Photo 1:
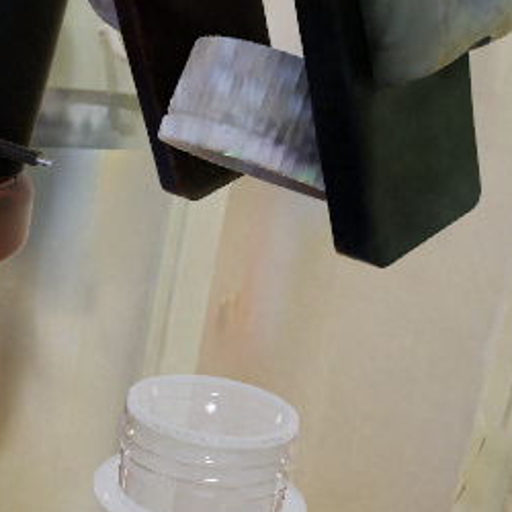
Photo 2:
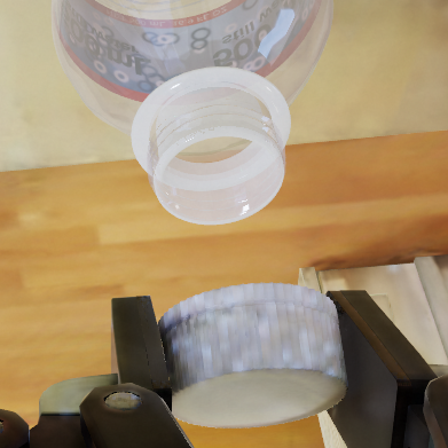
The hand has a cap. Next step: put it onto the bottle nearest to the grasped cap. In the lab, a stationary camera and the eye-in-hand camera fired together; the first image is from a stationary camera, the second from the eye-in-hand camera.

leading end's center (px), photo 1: (261, 174)
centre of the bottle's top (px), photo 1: (214, 404)
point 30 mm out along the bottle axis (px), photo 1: (252, 198)
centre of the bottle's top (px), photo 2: (218, 180)
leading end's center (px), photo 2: (245, 320)
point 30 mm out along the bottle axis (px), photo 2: (239, 300)
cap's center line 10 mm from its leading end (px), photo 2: (252, 375)
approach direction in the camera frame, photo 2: [-0.01, -0.76, 0.66]
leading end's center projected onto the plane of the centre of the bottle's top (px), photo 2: (221, 186)
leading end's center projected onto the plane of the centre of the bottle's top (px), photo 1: (218, 401)
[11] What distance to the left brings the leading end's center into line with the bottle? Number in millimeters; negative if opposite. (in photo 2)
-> 0.4
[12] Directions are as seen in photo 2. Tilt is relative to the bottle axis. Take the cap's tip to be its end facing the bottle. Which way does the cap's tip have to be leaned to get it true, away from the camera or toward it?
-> Away
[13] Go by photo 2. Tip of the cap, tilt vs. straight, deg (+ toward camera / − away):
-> 13.7°
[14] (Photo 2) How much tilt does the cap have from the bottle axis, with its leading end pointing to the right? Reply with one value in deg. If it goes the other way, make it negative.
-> 1.9
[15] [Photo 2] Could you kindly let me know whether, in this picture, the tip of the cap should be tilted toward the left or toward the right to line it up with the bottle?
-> The tip should be tilted toward the left.
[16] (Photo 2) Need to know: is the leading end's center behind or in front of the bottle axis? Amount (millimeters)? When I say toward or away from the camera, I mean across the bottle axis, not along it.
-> behind, 1.6 mm
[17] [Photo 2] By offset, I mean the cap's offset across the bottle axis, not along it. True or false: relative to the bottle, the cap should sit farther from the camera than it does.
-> False
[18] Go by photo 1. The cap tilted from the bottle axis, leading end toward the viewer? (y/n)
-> yes
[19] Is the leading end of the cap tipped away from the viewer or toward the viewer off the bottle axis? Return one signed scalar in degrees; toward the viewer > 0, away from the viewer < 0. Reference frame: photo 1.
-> 10.4
